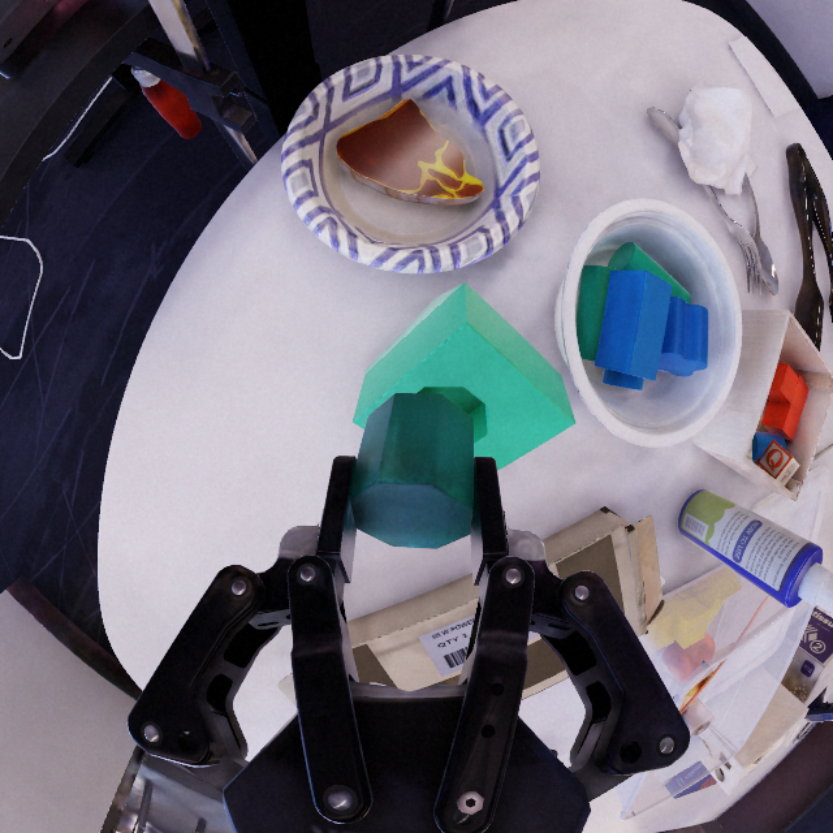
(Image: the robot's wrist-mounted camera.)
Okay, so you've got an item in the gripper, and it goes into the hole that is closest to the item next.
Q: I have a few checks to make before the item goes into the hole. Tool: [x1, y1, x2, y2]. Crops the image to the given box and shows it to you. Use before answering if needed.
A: [300, 270, 640, 610]
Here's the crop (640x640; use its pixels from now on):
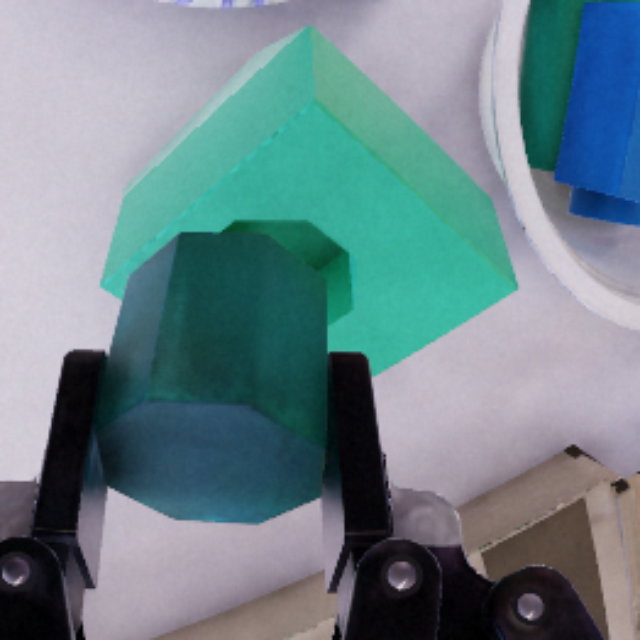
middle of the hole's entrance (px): (272, 285)
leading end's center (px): (228, 304)
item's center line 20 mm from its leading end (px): (219, 383)
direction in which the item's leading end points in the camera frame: [0.10, -0.69, 0.72]
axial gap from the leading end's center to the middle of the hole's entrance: 27.4 mm
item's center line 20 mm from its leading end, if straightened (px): (221, 382)
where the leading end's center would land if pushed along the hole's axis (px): (236, 219)
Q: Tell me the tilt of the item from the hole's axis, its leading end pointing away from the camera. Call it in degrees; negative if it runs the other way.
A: -1
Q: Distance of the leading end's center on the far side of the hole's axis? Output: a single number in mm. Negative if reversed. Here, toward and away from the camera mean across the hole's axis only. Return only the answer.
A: -20.0
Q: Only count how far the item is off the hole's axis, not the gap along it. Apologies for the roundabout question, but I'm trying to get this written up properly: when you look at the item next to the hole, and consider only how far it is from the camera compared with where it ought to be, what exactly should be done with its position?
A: Move it farther from the camera
